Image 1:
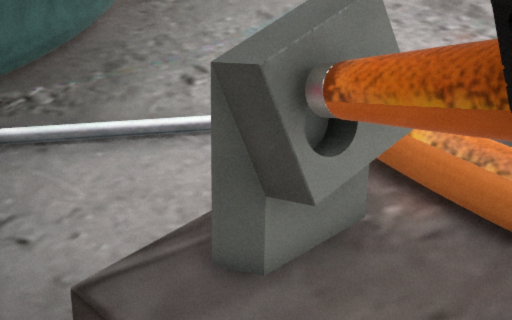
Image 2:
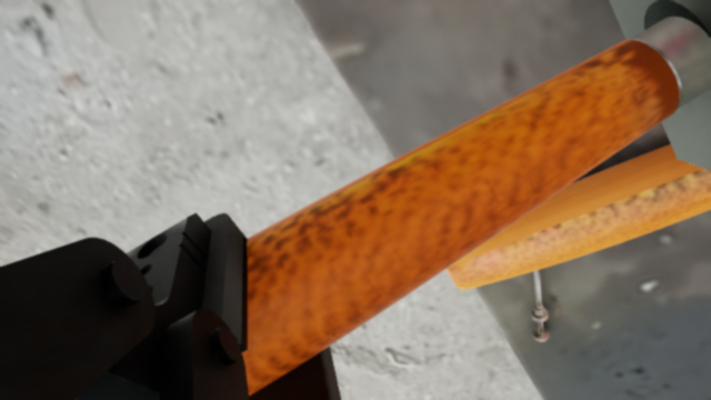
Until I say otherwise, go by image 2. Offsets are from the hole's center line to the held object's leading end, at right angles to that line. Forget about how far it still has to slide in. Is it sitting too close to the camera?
Yes
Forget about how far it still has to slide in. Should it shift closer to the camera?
No
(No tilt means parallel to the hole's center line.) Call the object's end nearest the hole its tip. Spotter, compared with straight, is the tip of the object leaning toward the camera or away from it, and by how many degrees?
Away from the camera, 5°
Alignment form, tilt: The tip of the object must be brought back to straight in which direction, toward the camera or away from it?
The tip must be brought back 5° toward the camera.
